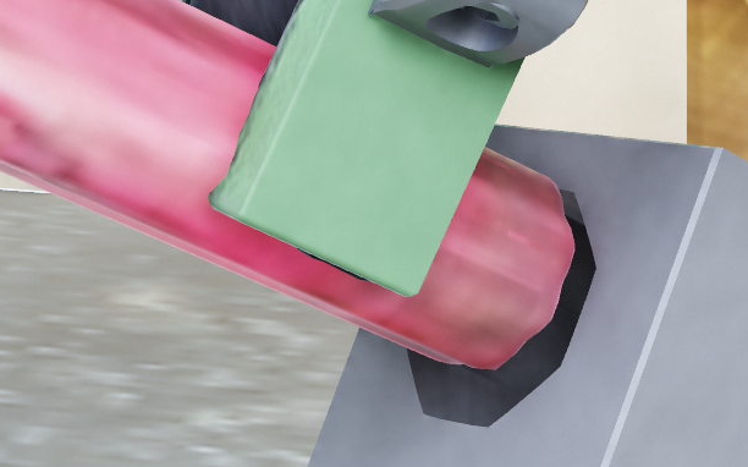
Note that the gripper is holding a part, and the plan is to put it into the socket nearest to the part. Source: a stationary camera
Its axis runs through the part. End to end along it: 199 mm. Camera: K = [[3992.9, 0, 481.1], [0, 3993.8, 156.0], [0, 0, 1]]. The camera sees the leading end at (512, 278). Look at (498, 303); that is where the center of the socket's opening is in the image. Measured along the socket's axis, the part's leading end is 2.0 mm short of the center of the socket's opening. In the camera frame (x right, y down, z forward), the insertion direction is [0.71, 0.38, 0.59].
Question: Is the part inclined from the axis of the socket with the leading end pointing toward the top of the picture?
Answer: yes
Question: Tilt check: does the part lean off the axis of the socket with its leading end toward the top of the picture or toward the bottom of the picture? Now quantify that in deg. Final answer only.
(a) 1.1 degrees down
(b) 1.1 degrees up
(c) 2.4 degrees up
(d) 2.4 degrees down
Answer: c
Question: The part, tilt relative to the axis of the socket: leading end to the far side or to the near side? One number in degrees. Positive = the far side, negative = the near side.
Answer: -0.6
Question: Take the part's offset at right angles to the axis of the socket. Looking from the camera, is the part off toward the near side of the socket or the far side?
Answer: Near side
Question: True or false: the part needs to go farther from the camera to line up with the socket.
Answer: True
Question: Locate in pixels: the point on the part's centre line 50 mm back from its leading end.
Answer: (161, 119)
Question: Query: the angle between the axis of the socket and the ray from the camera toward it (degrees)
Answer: 52.4 degrees
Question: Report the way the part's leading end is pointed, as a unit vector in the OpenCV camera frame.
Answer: [0.73, 0.35, 0.59]
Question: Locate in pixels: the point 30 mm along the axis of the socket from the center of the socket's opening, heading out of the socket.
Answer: (301, 202)
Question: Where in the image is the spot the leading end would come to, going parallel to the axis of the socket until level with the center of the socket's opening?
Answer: (524, 284)
